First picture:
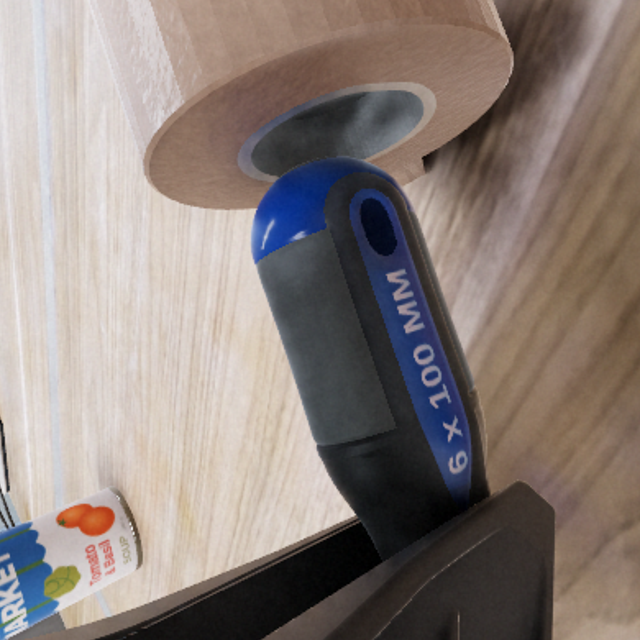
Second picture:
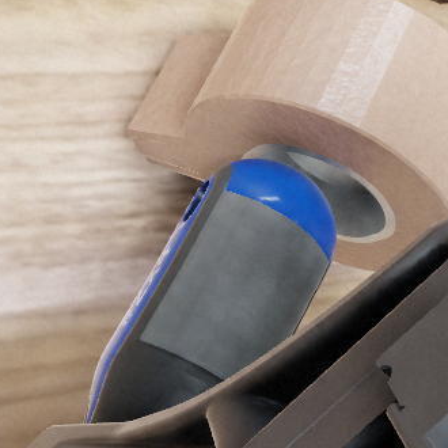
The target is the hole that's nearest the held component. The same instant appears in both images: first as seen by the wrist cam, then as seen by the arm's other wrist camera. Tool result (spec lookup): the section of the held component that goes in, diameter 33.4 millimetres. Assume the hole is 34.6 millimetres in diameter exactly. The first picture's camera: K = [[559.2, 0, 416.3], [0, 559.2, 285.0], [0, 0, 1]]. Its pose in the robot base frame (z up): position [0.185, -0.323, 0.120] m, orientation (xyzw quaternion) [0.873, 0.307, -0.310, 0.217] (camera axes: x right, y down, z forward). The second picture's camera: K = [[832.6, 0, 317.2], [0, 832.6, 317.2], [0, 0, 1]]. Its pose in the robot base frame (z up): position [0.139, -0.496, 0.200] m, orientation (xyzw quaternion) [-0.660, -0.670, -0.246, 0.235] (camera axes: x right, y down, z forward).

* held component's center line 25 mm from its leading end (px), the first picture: (352, 283)
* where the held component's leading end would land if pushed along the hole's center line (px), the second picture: (293, 172)
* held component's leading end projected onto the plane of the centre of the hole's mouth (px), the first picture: (310, 160)

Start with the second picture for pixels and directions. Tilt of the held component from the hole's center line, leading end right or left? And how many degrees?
2 degrees right
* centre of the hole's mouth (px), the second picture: (317, 196)

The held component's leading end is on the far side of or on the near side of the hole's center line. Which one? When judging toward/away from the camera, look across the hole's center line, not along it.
near side

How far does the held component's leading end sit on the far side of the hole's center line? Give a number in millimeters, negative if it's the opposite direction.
-5.8
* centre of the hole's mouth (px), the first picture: (340, 138)
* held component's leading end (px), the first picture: (312, 167)
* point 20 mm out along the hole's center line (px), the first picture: (374, 234)
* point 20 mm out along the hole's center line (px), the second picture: (283, 267)
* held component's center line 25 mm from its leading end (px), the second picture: (242, 268)
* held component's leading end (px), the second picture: (291, 178)

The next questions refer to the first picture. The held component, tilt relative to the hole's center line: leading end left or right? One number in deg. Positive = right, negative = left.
1

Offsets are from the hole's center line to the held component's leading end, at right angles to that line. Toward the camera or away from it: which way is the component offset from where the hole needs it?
Away
